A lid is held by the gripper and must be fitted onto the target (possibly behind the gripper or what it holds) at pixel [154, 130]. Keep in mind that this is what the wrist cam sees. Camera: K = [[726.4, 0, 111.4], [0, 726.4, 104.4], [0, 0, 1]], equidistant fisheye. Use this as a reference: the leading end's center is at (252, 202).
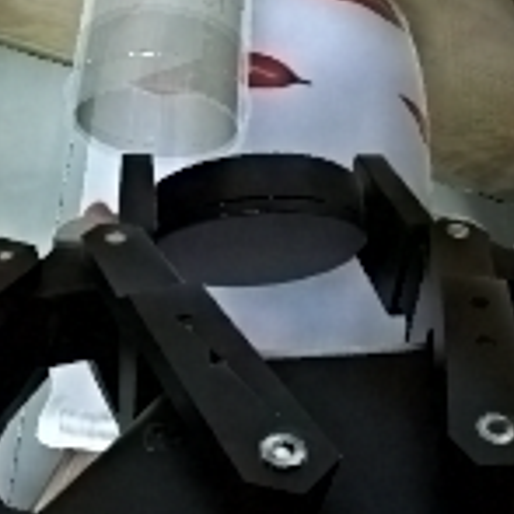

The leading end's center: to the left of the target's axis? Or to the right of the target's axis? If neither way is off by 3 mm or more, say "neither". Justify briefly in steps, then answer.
Leading end at (252, 202), target at (154, 130)
Gap along the axis ≈ 19.6 mm
Pushed straight on, it lands at (256, 127)
Its miss has a component of 101.2 px to the right
Scale that way ≈ 4.04 px/mm
Offset = 101.2 / 4.04 = 25.0 mm
Answer: right

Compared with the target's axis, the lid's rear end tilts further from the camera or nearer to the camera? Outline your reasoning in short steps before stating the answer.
If it were straight, the lid would be seen about 69° from end-on
It's seen about 67° from end-on
Its rear end leans 69 - 67 = 2° nearer to the camera, so its leading end points further from the camera
Answer: nearer

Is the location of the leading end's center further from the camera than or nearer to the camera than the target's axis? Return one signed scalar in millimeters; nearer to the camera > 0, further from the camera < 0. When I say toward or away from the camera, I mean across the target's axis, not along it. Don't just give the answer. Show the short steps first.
Leading end at (252, 202), target at (154, 130)
Gap along the axis ≈ 19.6 mm
Pushed straight on, it lands at (256, 127)
Its miss has a component of 10.3 px nearer to the camera
Scale that way ≈ 1.83 px/mm
Offset = 10.3 / 1.83 = 5.6 mm
Answer: 5.6

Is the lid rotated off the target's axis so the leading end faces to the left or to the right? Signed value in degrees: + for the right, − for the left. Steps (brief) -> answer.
Leading end at (252, 202)
10 mm back along its center line: (255, 243)
If it were straight, that would be at (250, 243)
The difference has a component of 5.1 px to the right
At about 4.38 px/mm, that's 5.1 / 4.38 = 1.2 mm
Its rear end leans asin(1.2 / 10) = 7° that way, so its leading end points to the left
Answer: -7
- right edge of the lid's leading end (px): (358, 198)
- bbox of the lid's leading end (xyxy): [142, 151, 361, 241]
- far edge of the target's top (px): (156, 167)
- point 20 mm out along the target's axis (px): (146, 204)
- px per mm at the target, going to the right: 4.0
